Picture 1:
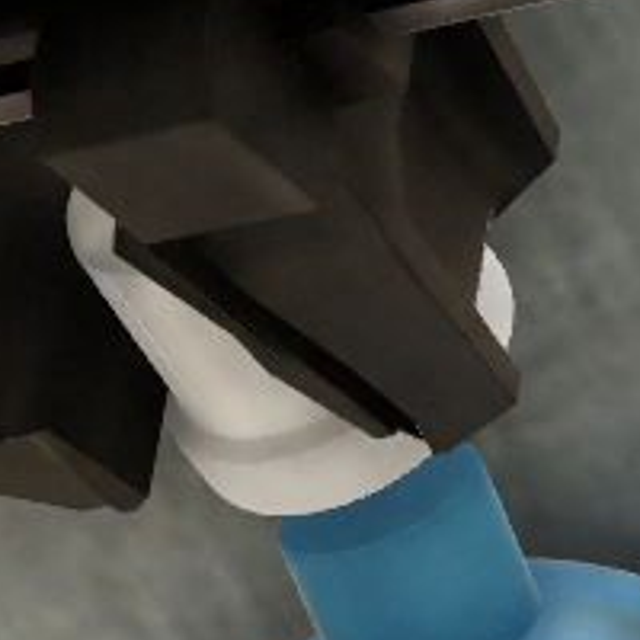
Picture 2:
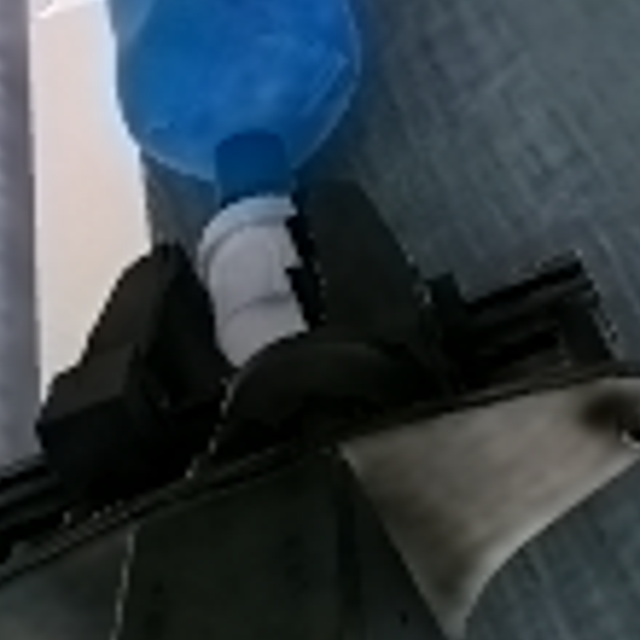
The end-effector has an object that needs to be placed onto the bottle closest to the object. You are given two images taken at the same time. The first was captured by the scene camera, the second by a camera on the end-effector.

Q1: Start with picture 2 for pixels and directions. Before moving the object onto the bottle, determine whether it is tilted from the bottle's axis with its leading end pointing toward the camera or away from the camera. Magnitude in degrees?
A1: 18° away
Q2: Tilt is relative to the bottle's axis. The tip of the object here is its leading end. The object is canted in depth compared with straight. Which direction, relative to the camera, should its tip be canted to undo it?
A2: Toward the camera
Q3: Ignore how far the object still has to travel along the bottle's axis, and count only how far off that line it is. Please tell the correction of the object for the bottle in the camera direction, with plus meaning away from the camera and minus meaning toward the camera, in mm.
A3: -3 mm
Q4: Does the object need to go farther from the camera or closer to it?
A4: Closer to the camera, by 3 mm.
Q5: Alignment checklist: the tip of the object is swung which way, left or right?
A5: right
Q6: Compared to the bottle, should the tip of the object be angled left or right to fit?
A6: Left.
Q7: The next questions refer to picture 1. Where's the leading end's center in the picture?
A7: (357, 377)
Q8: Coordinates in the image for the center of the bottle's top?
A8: (376, 493)
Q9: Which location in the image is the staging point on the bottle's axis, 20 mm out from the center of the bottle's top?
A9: (271, 250)
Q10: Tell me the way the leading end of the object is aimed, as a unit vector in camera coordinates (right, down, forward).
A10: [0.47, 0.64, 0.61]
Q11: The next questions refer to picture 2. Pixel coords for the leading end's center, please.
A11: (267, 247)
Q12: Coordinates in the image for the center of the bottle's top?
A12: (259, 205)
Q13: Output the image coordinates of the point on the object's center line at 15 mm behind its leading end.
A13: (273, 303)
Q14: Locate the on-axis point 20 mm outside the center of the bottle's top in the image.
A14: (277, 297)
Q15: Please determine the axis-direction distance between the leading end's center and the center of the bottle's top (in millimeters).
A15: 8
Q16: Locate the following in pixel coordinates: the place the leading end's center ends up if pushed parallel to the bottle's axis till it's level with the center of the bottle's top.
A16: (261, 212)
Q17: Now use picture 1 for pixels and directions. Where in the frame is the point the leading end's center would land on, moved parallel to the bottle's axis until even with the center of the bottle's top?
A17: (399, 472)
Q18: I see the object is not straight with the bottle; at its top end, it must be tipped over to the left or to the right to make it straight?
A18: It must be tipped to the right.
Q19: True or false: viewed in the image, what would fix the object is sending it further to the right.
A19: False
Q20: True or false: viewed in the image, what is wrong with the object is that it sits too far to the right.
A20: True
